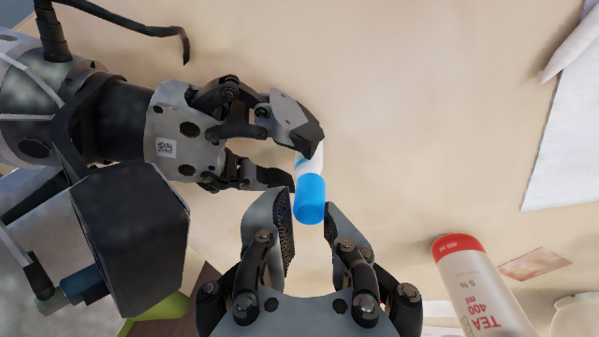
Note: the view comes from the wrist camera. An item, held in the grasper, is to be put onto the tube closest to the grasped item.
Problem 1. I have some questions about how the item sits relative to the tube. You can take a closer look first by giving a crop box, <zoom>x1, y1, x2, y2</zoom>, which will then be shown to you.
<zoom>260, 130, 360, 230</zoom>
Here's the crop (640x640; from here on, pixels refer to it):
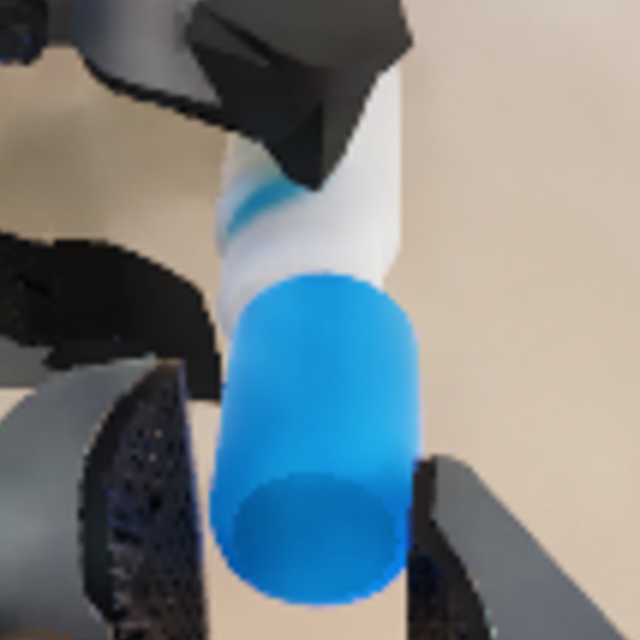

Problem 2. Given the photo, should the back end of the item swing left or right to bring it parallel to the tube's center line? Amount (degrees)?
0 degrees

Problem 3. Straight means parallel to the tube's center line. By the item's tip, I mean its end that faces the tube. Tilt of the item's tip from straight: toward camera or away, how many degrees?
Away, 8°

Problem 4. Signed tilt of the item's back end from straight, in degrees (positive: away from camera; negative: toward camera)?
-8°

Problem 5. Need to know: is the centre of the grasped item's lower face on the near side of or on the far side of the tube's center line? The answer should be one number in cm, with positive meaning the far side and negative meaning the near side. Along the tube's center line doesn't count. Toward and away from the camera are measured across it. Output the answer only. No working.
+0.27

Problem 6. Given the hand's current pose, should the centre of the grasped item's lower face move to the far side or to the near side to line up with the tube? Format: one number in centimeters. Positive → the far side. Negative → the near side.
-0.27
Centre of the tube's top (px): [298, 320]
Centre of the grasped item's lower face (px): [323, 351]
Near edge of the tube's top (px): [302, 254]
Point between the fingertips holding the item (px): [307, 484]
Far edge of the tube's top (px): [294, 380]
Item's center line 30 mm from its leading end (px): [316, 501]
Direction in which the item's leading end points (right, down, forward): [0.07, -0.50, 0.86]
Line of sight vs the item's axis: 34 degrees
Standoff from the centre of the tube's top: 0.28 cm
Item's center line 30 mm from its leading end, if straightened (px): [313, 528]
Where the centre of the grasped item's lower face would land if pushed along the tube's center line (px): [324, 337]
